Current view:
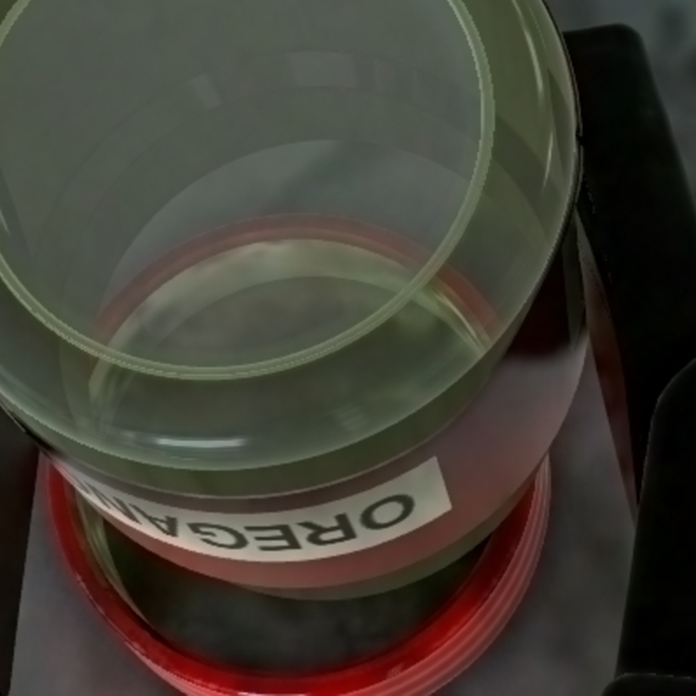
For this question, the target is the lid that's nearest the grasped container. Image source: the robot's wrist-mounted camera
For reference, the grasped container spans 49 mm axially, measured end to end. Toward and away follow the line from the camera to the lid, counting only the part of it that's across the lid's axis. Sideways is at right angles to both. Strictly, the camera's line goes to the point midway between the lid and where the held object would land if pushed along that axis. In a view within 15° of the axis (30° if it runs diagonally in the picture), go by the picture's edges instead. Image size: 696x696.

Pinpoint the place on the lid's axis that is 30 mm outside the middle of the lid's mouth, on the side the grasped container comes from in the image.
(212, 326)
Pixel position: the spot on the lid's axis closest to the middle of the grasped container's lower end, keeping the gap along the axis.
(262, 407)
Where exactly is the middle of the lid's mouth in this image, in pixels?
(283, 441)
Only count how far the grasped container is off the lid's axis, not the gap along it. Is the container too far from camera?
Yes
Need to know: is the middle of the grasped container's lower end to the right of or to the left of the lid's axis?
Right
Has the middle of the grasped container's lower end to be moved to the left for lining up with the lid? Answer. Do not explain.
Yes
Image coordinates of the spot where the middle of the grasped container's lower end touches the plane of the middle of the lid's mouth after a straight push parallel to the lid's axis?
(339, 394)
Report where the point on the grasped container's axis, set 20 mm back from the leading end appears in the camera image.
(285, 274)
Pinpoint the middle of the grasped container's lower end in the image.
(321, 358)
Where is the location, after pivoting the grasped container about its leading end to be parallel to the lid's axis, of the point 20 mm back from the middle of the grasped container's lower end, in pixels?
(278, 272)
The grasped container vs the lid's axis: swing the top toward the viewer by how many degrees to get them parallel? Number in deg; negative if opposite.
-1
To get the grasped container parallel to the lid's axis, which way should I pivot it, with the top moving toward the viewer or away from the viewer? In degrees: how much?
Away, 1°
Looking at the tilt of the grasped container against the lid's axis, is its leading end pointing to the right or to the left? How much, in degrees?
Left, 1°
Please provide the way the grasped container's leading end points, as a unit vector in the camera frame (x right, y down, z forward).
[0.22, 0.46, 0.86]
